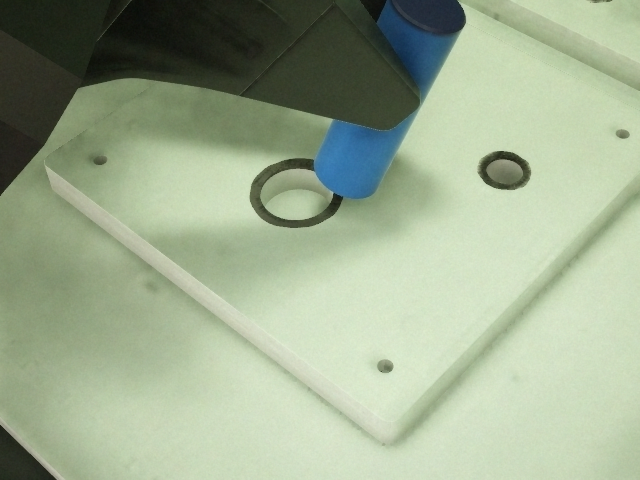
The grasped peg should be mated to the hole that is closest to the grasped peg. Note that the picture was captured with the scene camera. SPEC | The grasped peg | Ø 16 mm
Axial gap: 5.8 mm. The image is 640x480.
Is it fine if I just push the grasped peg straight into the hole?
No. Swing the grasped peg's back end 20° left, pivoting on its bottom. Shift the grasped peg 11.6 mm left. Then push it straight in.
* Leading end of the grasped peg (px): [346, 174]
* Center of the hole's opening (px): [296, 192]
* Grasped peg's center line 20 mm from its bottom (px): [376, 111]
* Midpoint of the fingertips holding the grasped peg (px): [410, 86]
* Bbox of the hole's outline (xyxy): [260, 166, 333, 220]
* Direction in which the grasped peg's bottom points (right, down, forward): [-0.31, 0.63, 0.71]
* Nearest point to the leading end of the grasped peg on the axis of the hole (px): [295, 175]
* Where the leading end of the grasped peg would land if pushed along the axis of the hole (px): [346, 191]
